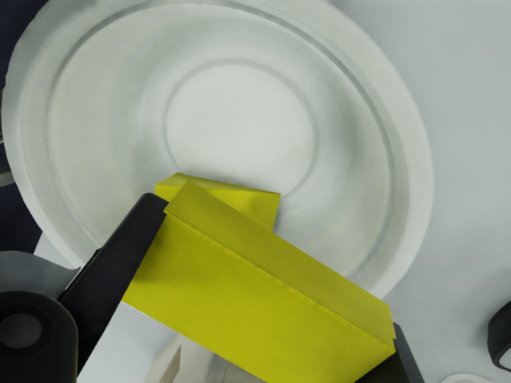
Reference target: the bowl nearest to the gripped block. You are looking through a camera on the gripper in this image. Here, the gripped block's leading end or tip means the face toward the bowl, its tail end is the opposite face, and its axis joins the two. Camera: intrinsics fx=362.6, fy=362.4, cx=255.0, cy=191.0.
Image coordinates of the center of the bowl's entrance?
(201, 208)

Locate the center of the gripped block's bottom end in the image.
(260, 280)

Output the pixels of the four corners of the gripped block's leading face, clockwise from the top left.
(187, 178), (389, 304), (319, 362), (140, 258)

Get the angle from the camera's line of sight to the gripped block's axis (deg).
42

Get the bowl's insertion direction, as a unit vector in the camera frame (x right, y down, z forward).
[0.19, -0.53, 0.82]

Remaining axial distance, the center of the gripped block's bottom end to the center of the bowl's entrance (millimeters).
35.3 mm

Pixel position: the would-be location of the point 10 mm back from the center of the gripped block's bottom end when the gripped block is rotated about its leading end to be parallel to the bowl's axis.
(253, 311)

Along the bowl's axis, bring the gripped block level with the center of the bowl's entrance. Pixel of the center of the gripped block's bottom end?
(279, 204)

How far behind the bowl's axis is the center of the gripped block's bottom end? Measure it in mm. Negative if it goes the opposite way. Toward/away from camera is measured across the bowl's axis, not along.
-14.5

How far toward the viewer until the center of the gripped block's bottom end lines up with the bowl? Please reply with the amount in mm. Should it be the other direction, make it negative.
-14.5

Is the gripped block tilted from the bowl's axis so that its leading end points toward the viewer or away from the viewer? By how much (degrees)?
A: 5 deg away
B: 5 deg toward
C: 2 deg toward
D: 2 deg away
A

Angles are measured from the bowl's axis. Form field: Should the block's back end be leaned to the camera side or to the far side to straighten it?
The back end should be leaned 5° to the far side.

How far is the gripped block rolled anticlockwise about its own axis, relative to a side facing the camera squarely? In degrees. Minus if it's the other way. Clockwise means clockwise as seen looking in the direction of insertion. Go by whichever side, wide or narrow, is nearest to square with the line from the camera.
-22

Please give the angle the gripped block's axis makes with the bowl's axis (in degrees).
5

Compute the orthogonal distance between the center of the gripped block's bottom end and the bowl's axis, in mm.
28.9
